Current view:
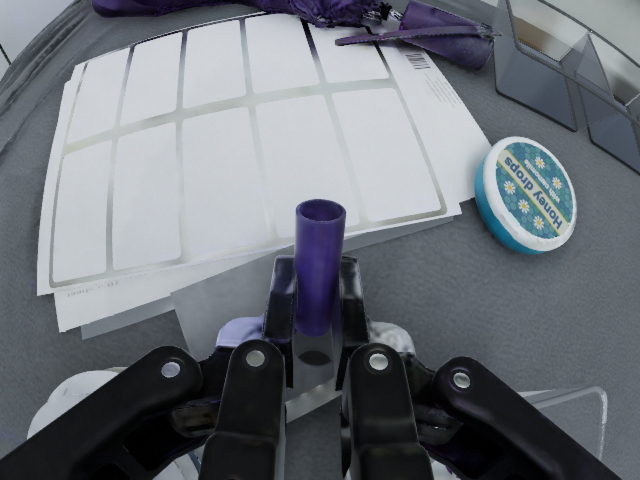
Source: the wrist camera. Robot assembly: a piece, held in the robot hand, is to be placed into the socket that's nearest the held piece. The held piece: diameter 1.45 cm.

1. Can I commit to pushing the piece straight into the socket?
No. Swing the piece's tail end 14° nearer to the camera, pivoting on its leading end. Shift the piece 1.7 mm to the right and 6.9 mm nearer to the camera. Then guide it straight in.
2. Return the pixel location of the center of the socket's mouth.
(316, 343)
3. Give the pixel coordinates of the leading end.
(313, 321)
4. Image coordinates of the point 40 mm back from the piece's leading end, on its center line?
(319, 226)
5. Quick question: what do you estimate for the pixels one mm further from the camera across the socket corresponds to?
2.5
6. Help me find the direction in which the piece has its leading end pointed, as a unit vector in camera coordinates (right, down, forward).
[-0.06, 0.83, 0.55]
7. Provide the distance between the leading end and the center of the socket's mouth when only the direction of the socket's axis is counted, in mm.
3.1 mm
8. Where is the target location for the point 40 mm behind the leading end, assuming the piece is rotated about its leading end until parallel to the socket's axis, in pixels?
(319, 249)
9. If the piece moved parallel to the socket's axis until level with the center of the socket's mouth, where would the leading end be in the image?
(313, 325)
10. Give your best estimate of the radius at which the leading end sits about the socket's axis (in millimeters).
7.1 mm
